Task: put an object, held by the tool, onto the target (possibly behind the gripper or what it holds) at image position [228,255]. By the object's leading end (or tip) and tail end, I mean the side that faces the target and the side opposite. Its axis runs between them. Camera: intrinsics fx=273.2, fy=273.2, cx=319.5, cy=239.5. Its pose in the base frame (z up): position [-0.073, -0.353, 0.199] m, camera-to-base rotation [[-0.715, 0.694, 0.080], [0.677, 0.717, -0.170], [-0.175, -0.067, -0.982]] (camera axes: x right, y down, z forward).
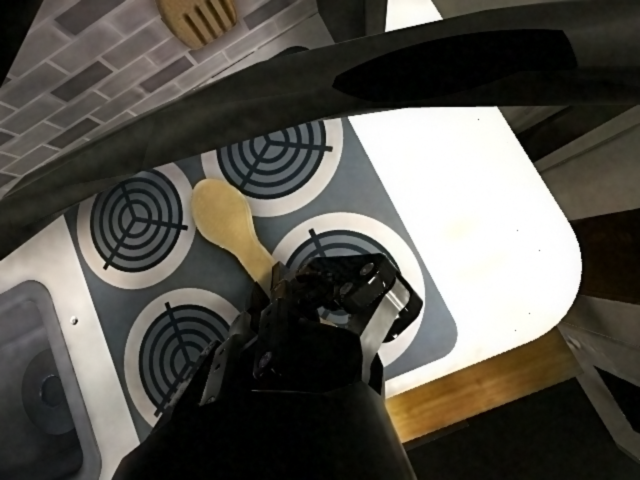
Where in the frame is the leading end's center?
(261, 268)

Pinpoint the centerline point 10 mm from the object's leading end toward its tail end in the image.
(255, 268)

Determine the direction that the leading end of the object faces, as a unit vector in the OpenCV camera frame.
[0.18, 0.06, 0.98]

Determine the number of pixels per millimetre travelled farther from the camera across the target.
1.2

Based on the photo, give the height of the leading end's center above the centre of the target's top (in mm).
11.0 mm

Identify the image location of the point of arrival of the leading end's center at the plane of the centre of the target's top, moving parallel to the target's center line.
(267, 267)

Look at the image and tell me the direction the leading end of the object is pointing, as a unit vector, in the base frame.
[-0.01, -0.01, -1.00]

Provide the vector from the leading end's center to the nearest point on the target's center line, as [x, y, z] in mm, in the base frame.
[16.8, -28.7, 0.0]

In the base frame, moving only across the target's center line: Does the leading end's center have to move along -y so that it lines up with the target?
Yes

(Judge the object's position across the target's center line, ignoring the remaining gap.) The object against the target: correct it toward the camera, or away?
away

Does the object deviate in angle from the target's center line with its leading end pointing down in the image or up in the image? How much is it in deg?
Up, 1°
